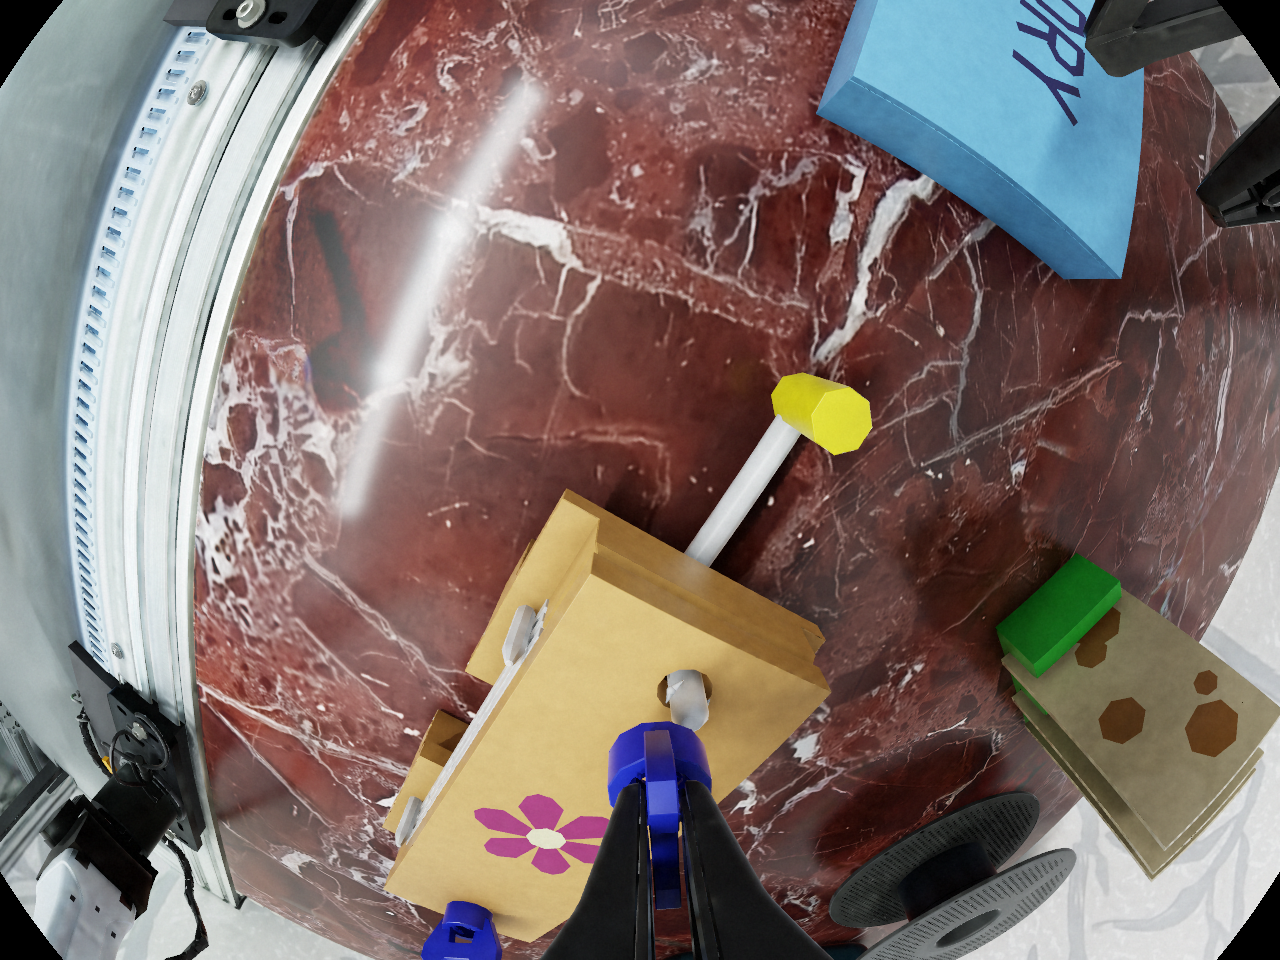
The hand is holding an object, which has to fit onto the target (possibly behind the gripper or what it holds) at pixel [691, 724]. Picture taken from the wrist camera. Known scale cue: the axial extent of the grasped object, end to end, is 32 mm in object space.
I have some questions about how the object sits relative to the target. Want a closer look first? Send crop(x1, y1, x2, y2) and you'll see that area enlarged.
crop(540, 640, 780, 880)
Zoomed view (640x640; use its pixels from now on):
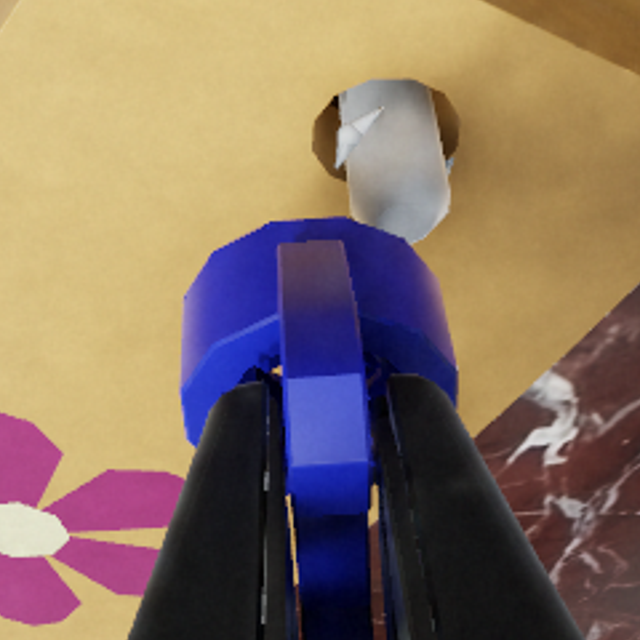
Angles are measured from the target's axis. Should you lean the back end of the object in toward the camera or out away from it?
away
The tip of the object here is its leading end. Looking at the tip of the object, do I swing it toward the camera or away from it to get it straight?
Toward
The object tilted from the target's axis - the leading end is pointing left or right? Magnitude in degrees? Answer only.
1 deg left
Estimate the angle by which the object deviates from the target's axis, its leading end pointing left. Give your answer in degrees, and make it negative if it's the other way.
+1
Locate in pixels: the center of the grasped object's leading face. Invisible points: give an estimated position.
(312, 310)
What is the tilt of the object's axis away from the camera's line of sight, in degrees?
41
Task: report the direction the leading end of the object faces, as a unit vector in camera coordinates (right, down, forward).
[-0.02, -0.18, 0.98]
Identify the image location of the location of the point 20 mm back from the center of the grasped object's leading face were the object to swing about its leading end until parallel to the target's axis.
(324, 499)
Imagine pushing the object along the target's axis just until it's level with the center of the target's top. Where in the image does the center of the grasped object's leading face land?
(307, 230)
